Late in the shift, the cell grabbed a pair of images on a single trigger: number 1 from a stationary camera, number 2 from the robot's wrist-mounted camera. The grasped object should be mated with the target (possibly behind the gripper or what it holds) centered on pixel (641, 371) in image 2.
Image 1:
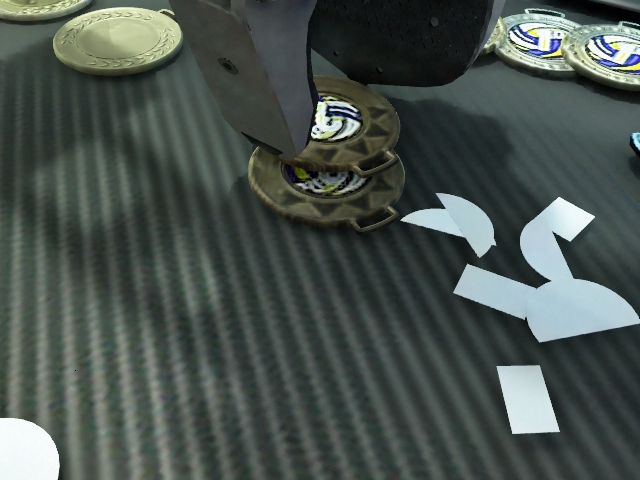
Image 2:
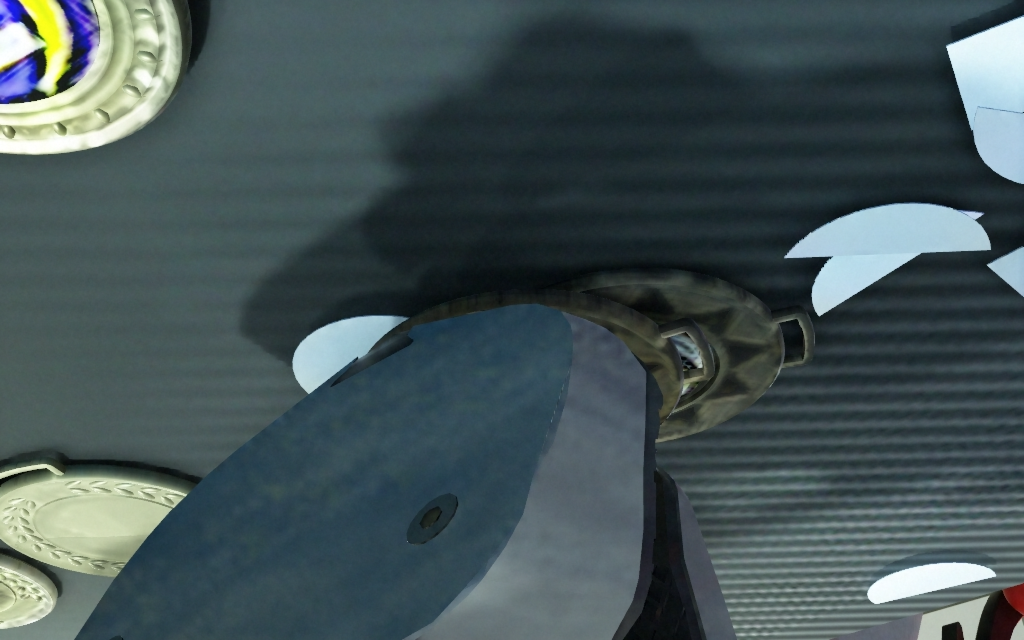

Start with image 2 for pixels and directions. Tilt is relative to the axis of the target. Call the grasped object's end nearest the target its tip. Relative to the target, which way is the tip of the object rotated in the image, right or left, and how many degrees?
Left, 1.8 degrees
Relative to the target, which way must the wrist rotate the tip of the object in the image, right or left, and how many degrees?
Right, 1.8 degrees
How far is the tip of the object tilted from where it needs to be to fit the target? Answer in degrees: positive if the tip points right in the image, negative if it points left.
-1.8°
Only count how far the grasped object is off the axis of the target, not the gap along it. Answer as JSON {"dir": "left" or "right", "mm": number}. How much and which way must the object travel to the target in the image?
{"dir": "right", "mm": 12.8}
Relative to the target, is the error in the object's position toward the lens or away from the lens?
Toward the lens
